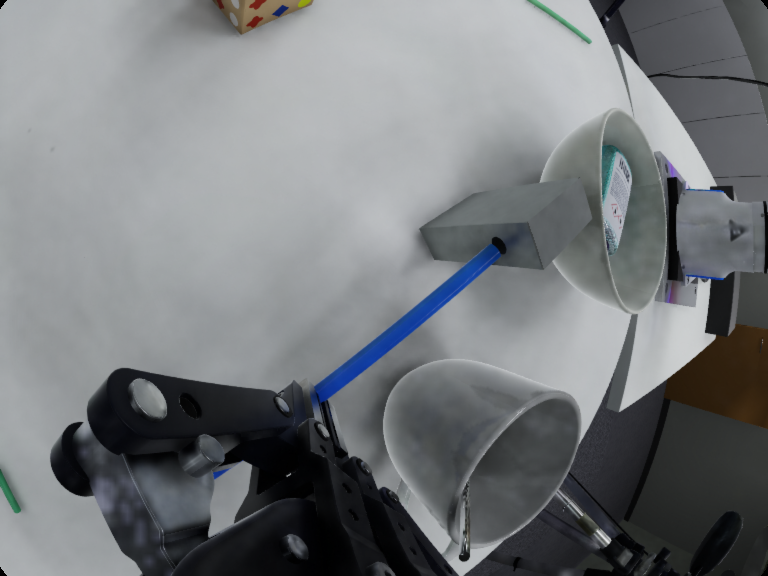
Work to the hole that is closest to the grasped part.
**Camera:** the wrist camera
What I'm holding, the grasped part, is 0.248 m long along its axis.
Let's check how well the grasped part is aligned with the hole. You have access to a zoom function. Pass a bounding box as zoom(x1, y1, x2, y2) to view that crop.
zoom(420, 220, 520, 320)
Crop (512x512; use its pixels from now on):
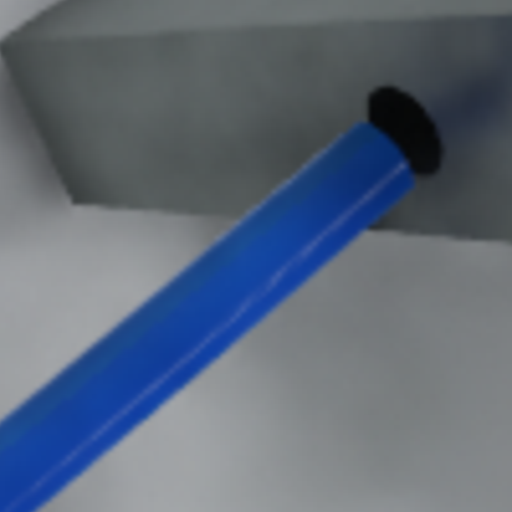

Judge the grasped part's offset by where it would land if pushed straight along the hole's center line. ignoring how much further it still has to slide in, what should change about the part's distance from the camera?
make it closer

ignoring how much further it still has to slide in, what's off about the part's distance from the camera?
it's too far

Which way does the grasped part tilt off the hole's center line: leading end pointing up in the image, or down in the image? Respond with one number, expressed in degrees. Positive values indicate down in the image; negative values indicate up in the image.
-1

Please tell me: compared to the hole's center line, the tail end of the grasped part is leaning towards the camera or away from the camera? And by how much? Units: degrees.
10 degrees away

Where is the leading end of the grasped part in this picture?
(383, 156)

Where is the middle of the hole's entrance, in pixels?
(404, 131)

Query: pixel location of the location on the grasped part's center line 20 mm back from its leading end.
(229, 286)

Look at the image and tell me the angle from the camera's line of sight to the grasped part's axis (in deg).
63

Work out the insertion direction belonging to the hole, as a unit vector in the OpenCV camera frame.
[0.78, -0.55, 0.30]

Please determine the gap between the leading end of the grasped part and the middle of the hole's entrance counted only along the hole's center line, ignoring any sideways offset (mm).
2.4

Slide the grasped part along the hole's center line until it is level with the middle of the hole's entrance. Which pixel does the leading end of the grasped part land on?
(399, 143)
